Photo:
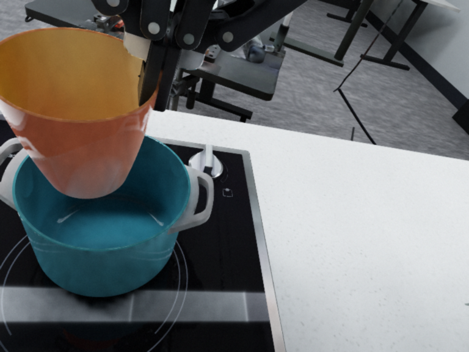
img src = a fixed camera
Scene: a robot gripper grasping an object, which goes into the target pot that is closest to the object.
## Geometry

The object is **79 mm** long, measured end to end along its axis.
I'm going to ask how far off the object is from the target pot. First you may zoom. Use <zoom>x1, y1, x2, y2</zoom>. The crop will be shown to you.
<zoom>0, 10, 290, 300</zoom>
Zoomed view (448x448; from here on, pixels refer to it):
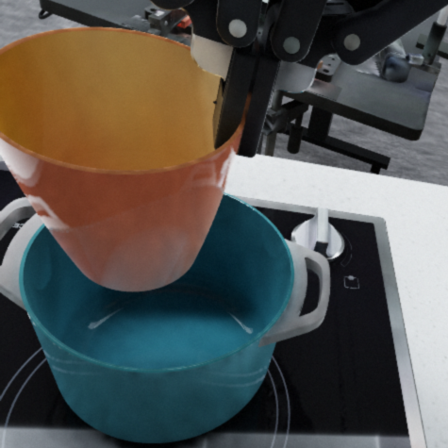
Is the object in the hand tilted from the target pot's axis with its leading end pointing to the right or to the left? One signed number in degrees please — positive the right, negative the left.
1
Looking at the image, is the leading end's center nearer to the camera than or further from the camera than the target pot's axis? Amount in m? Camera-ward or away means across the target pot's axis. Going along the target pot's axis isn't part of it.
0.005 m further
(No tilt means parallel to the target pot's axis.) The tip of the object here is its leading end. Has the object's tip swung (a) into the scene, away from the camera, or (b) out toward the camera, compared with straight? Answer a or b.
a
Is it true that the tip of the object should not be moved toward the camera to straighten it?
No
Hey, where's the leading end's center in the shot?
(138, 246)
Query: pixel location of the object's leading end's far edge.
(137, 206)
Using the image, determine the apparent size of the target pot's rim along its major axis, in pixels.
267
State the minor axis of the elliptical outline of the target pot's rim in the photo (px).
184
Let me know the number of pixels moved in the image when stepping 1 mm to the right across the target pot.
2.4
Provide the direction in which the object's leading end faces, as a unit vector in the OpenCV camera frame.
[-0.27, 0.63, 0.73]
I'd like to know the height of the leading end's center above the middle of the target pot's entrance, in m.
0.004
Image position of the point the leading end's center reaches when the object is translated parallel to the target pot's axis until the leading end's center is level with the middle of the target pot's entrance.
(138, 253)
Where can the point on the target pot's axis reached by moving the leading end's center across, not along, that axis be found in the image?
(169, 253)
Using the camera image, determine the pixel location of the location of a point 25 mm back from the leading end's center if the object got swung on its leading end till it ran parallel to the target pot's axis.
(135, 204)
